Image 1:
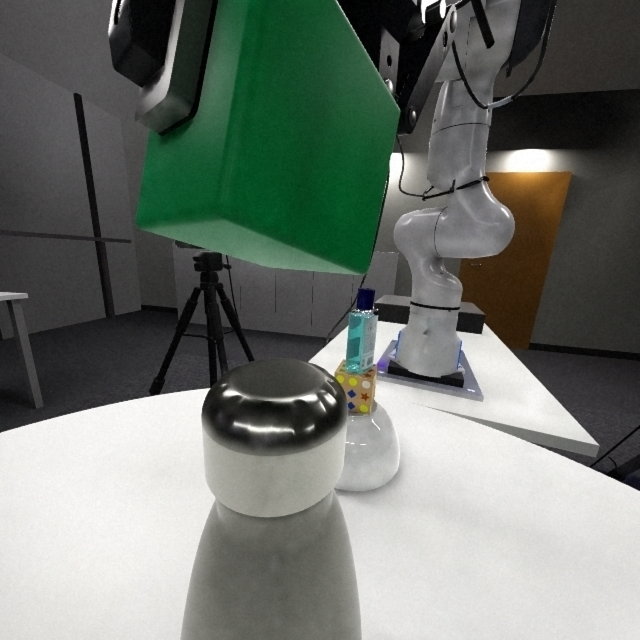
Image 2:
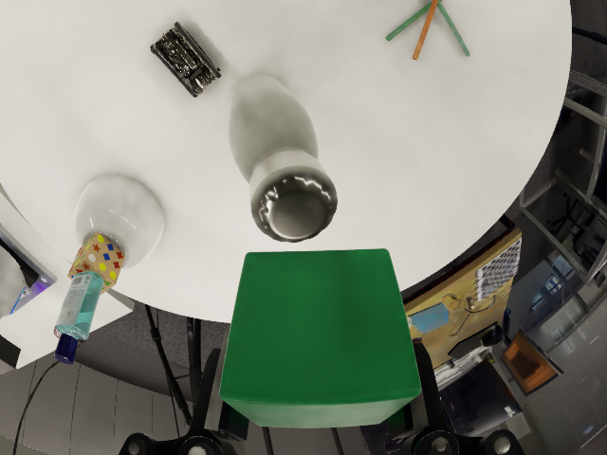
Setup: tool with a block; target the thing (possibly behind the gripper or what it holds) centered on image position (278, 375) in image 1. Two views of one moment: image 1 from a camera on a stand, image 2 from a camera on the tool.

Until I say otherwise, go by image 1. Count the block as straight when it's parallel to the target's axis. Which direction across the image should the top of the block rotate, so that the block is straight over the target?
Left
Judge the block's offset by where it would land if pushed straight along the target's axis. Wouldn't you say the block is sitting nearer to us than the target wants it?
No
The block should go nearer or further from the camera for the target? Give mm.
Nearer, 9.3 mm.
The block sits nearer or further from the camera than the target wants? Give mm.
Further, 9.3 mm.
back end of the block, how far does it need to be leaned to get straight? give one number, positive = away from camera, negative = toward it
-8°
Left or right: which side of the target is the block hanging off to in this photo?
left
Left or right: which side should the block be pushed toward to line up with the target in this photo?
right
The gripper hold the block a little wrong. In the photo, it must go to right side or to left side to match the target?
Right side
